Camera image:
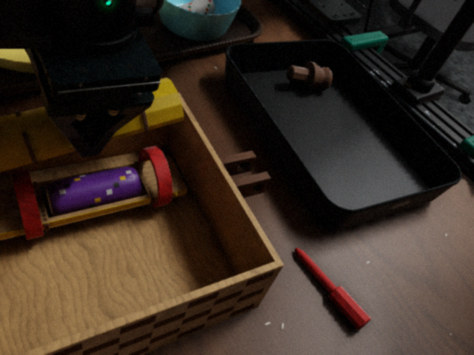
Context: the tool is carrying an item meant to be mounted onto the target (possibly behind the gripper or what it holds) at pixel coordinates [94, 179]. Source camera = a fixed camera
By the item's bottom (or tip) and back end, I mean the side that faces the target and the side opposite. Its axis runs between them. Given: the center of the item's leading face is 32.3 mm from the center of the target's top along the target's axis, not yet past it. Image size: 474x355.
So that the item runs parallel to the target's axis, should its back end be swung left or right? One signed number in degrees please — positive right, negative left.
6
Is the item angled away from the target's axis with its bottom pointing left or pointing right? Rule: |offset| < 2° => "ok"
Right
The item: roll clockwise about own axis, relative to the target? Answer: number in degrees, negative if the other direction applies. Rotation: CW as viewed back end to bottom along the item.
-1
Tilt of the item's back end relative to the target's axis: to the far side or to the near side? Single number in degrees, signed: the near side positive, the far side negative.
7
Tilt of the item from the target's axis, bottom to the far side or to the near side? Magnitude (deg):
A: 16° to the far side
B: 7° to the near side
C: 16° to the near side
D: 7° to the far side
D
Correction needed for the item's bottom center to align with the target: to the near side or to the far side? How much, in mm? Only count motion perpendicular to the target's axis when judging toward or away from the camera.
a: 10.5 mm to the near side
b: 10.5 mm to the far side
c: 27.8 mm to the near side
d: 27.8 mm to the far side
c
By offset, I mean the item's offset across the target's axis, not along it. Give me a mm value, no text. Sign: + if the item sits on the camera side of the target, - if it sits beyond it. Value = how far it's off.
-27.8
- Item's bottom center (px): [85, 126]
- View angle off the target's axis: 40°
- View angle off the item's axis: 41°
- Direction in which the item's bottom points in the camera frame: [-0.15, 0.55, 0.82]
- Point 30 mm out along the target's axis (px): [94, 153]
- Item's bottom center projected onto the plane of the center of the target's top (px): [86, 154]
